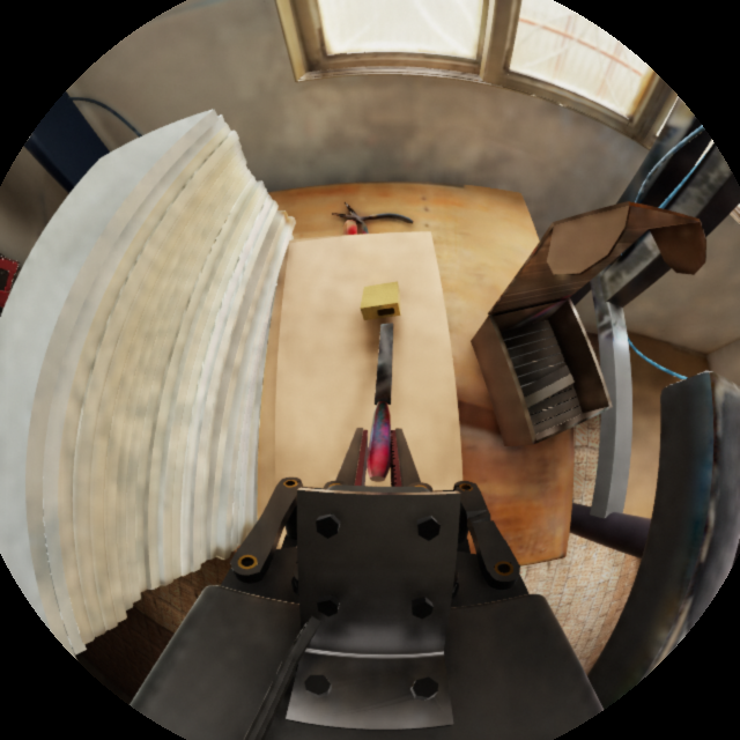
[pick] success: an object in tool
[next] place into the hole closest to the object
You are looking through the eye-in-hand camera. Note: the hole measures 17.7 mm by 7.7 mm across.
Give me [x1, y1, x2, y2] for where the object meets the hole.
[330, 270, 450, 390]
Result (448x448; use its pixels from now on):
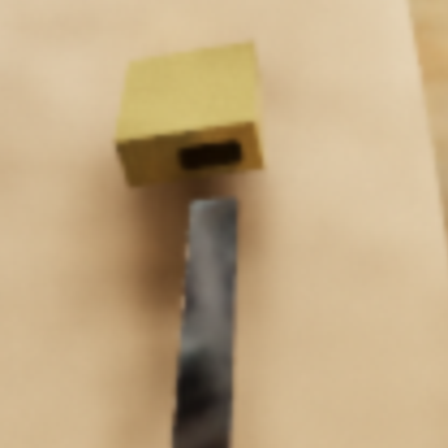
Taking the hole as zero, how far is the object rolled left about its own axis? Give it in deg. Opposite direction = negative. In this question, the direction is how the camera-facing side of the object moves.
-3
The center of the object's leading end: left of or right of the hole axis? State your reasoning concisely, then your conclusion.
Leading end at (215, 202), hole at (210, 155)
Gap along the axis ≈ 8.0 mm
Pushed straight in, it lands at (215, 184)
Its miss has a component of 6.7 px right
Scale that way ≈ 3.64 px/mm
Offset = 6.7 / 3.64 = 1.8 mm
Answer: right
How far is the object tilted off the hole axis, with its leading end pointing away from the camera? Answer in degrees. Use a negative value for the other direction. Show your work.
If it were straight, the object would be seen about 37° from end-on
It's seen about 36° from end-on
Its back end leans 37 - 36 = 1° towards the camera, so its leading end points away from the camera
Answer: 1
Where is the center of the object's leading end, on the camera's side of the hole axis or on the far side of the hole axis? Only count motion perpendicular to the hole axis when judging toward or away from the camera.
far side
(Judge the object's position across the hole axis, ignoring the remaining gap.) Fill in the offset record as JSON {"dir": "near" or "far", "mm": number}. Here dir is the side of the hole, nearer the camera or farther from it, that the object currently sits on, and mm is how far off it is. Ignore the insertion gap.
{"dir": "far", "mm": 9.8}
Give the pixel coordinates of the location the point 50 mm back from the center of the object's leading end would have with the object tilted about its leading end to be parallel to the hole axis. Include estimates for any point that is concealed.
(209, 330)
